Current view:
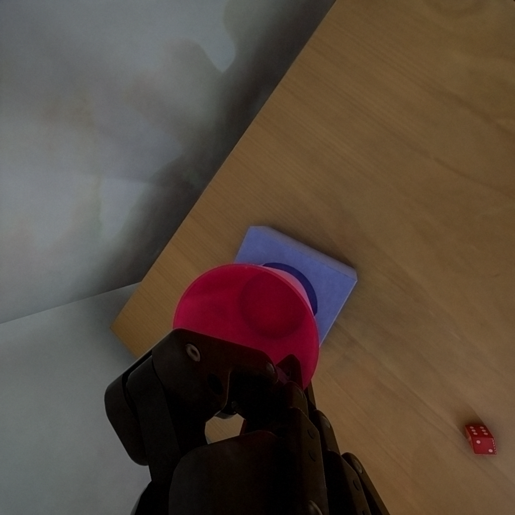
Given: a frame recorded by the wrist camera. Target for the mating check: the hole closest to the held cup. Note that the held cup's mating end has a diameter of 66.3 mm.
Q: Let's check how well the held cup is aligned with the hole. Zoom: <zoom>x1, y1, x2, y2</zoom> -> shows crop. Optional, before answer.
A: <zoom>140, 220, 330, 410</zoom>
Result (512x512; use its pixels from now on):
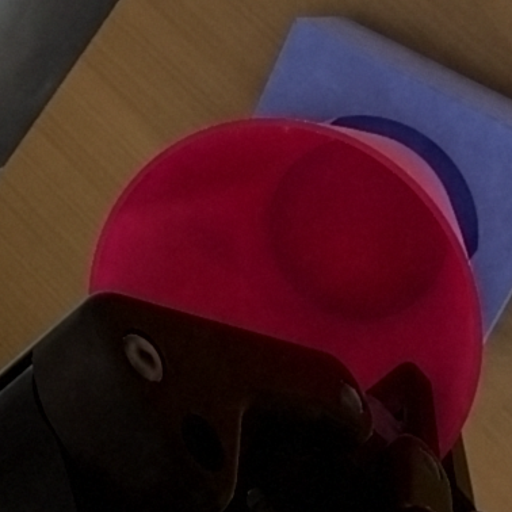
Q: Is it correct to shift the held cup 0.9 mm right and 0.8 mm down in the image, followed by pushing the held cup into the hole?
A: No. Tilt the held cup's back end 4° left and 3° down in the image, pivoting on its leading end. Then make that move, and guide it straight in.
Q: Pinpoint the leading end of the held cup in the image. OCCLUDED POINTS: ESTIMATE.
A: [358, 226]
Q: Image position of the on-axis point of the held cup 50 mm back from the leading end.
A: [316, 272]
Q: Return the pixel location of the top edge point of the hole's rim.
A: [365, 115]
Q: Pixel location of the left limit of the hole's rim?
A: [260, 216]
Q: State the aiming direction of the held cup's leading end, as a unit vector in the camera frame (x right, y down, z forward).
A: [0.25, -0.05, 0.97]
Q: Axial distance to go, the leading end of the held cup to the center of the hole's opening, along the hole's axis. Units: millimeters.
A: 4.0 mm
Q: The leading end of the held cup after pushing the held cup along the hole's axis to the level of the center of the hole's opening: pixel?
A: [361, 223]
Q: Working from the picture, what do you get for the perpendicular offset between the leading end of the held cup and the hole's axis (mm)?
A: 1.2 mm
